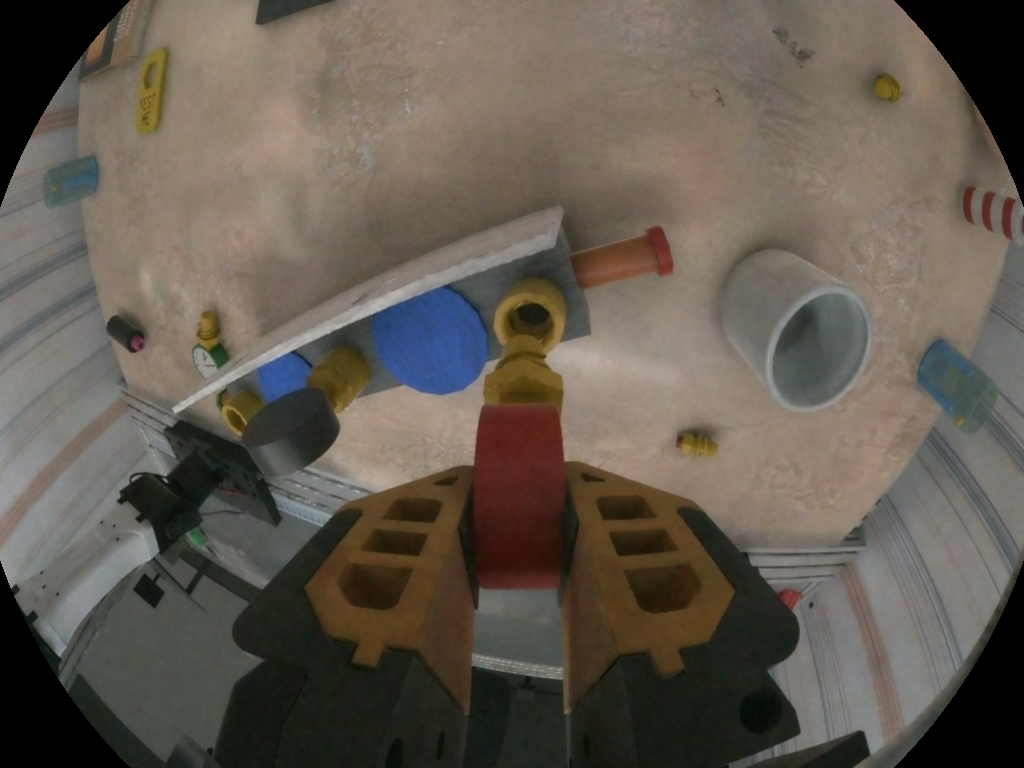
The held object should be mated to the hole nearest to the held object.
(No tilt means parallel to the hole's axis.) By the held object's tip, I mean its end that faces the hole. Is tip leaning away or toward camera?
toward
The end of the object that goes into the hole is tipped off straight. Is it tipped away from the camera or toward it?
toward
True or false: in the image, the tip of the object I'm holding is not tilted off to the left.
False
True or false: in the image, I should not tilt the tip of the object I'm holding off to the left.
True
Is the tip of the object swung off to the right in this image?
No.
